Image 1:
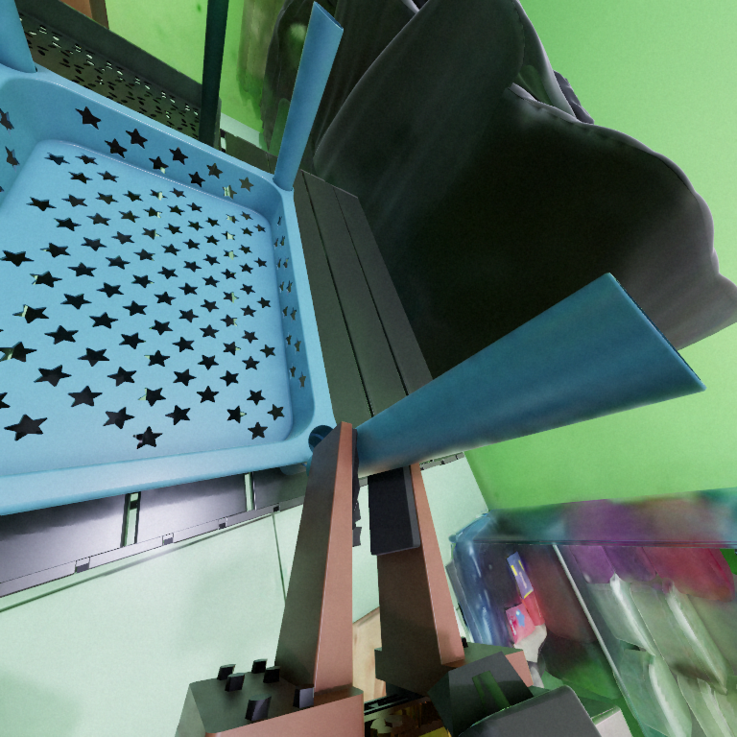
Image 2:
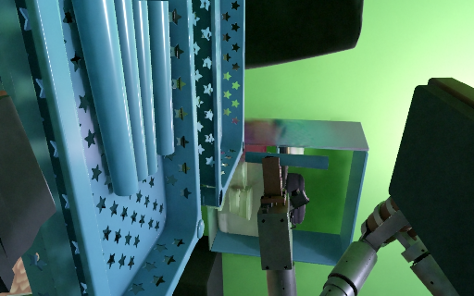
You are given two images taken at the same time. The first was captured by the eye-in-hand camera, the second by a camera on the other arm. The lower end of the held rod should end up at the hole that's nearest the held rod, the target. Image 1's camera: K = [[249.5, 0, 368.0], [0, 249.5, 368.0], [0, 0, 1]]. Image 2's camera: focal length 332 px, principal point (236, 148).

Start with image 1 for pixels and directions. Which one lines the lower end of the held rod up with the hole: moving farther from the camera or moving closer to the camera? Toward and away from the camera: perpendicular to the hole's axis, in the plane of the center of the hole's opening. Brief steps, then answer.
Image 1: leading end at (321, 468), hole at (324, 441)
Image 2: leading end at (245, 156), hole at (243, 146)
Let g be the gap along the axis, d the offset away from image 1's camera, and s the offset downward in image 1
s ≈ 12.2 mm
In image 1 it looks -8.6 mm out along the axis: 0.45 g + 0.89 d - 0.08 s = -8.6
In image 2 it looks 4.7 mm out along the axis: 0.99 g + 0.11 d + 0.09 s = 4.7
Solving: g = 4.9 mm, d = -11.0 mm
So: farther

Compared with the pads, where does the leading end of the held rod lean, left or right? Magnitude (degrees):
1° left
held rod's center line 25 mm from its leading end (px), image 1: (342, 459)
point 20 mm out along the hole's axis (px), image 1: (339, 431)
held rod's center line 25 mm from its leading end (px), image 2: (260, 157)
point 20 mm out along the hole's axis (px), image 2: (255, 147)
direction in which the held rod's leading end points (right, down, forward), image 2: [-0.99, -0.07, 0.15]
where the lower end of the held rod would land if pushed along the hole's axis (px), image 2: (242, 156)
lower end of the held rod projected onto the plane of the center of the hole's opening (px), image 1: (317, 470)
